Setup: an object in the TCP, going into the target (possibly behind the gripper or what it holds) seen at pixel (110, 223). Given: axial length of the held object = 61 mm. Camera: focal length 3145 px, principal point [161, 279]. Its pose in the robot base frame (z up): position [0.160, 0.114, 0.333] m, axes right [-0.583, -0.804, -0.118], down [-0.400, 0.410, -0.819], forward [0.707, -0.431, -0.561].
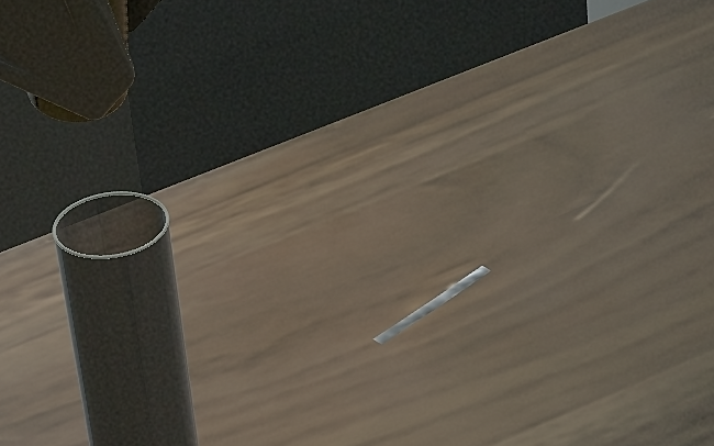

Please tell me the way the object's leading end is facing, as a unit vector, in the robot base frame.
[0.24, -0.03, -0.97]

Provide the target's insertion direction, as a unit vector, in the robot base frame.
[0.00, 0.00, -1.00]

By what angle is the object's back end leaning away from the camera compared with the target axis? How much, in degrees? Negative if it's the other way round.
-13

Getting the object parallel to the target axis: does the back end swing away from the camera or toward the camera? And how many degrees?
Away, 13 degrees

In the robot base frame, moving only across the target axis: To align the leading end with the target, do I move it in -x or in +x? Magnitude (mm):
-x, 1 mm

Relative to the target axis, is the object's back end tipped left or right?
Right

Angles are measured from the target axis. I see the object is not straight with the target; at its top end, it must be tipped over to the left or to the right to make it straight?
It must be tipped to the left.

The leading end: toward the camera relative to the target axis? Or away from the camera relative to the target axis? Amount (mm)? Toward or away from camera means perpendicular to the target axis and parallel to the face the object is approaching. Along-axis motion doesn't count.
0 mm

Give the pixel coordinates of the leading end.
[77, 89]

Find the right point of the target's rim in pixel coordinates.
[165, 215]

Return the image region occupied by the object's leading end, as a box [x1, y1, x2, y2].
[27, 54, 128, 124]

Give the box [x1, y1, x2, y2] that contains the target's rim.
[55, 193, 165, 255]

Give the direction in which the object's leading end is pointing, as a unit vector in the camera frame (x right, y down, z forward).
[0.00, 0.68, 0.73]

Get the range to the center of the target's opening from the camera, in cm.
50.6 cm

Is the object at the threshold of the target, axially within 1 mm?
No

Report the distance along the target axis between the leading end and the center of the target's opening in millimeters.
26 mm

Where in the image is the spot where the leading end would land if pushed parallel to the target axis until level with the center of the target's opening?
[98, 225]
